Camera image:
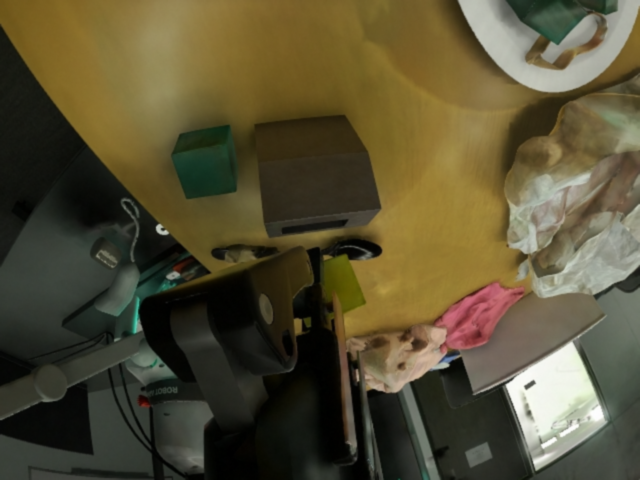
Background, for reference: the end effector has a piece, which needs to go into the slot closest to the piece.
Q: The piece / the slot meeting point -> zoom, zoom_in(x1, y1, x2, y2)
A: zoom_in(250, 190, 400, 340)
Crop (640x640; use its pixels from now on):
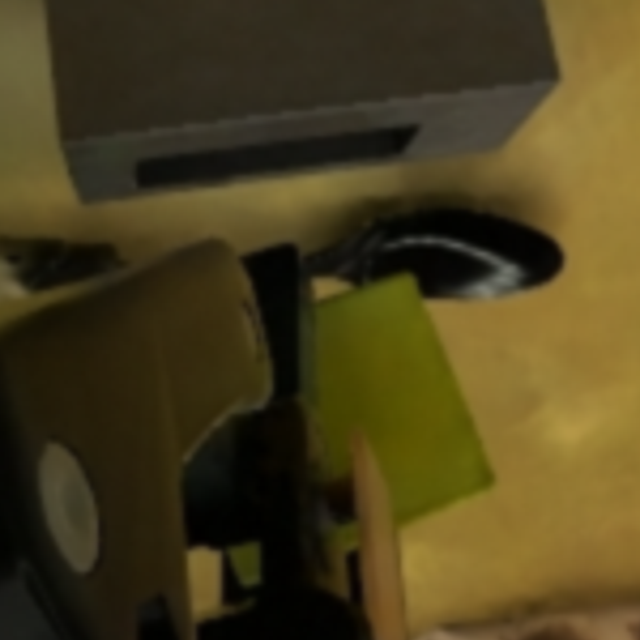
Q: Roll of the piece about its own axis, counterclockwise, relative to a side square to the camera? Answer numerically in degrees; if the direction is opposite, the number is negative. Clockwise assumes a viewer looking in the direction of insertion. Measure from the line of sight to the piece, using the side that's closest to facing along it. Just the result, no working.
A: 3
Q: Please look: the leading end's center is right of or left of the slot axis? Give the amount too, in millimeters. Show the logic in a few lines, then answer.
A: Leading end at (284, 316), slot at (274, 157)
Gap along the axis ≈ 19.1 mm
Pushed straight in, it lands at (261, 166)
Its miss has a component of 14.7 px left
Scale that way ≈ 8.1 px/mm
Offset = 14.7 / 8.1 = 1.8 mm
Answer: 1.8 mm left
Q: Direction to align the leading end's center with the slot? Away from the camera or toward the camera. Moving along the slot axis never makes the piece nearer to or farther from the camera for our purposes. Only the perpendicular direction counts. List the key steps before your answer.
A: Leading end at (284, 316), slot at (274, 157)
Gap along the axis ≈ 19.1 mm
Pushed straight in, it lands at (261, 166)
Its miss has a component of 6.6 px away from the camera
Scale that way ≈ 2.03 px/mm
Offset = 6.6 / 2.03 = 3.3 mm
Answer: Toward
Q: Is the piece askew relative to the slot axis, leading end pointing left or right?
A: Left
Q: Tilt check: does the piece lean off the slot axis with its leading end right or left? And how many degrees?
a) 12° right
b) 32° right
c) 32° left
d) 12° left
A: d
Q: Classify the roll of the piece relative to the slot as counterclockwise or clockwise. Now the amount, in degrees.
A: 10° counterclockwise
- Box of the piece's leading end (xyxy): [153, 261, 407, 366]
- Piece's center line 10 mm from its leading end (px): (314, 392)
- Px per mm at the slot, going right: 8.2
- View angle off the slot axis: 75°
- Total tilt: 12°
